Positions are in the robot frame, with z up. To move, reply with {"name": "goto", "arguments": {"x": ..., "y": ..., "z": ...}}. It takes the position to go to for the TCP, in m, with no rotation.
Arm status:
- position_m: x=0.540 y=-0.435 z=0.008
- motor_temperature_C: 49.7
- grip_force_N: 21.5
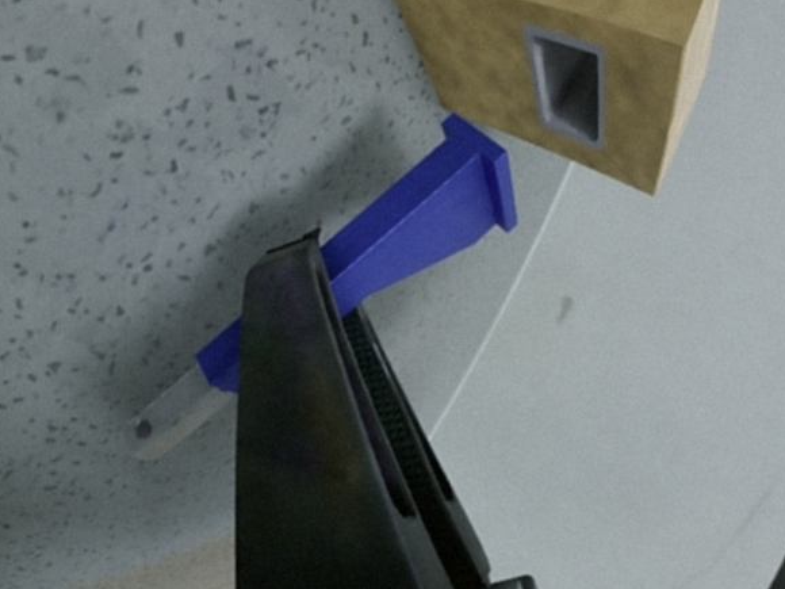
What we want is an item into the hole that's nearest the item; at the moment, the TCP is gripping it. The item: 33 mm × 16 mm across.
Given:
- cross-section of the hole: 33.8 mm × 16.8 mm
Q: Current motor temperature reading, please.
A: 49.7 C
